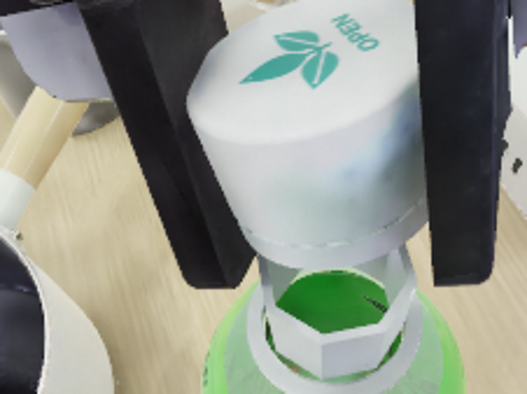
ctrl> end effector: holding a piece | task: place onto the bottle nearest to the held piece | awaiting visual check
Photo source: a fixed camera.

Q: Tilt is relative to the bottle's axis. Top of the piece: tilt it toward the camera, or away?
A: Toward
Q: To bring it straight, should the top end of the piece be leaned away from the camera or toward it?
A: Lean it 12 degrees toward the camera.
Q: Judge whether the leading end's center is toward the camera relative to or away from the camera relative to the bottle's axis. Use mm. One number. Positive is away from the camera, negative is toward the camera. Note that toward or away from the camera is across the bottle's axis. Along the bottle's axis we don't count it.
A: 8.1
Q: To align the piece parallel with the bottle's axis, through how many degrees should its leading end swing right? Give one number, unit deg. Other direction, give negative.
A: -13
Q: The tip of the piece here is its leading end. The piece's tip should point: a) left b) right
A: a
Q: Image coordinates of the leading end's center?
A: (338, 191)
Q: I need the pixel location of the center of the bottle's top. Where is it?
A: (335, 268)
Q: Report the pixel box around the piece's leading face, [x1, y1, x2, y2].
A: [241, 126, 445, 271]
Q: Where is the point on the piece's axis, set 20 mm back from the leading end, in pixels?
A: (303, 61)
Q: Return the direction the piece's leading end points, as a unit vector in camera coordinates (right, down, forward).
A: [0.26, 0.60, 0.76]
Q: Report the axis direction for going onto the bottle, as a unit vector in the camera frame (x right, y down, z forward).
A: [0.06, 0.43, 0.90]
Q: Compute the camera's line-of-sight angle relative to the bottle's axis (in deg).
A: 28 degrees
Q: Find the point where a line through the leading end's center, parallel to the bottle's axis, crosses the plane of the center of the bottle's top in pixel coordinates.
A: (337, 223)
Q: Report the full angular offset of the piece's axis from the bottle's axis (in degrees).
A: 17 degrees
